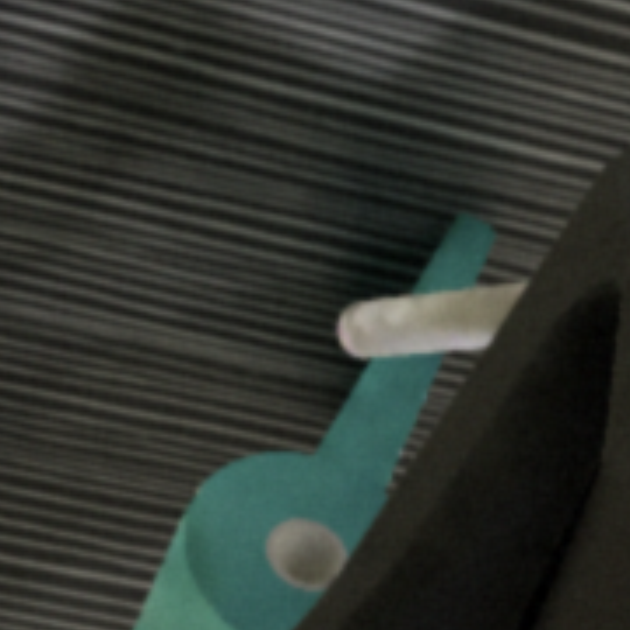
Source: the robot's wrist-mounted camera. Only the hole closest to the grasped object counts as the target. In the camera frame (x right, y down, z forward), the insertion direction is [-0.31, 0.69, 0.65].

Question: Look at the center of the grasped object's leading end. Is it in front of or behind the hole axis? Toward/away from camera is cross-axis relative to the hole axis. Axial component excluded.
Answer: Behind

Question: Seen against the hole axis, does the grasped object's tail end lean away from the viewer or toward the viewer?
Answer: Toward

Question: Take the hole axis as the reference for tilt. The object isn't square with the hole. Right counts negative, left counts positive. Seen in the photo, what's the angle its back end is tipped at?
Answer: -22°
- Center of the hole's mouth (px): (307, 554)
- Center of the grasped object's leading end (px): (360, 329)
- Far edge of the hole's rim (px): (318, 529)
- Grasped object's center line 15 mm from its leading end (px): (452, 320)
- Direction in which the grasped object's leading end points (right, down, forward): [-0.44, 0.13, 0.89]
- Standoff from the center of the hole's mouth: 19 mm
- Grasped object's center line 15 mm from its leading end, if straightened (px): (424, 195)
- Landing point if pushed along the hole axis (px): (287, 483)
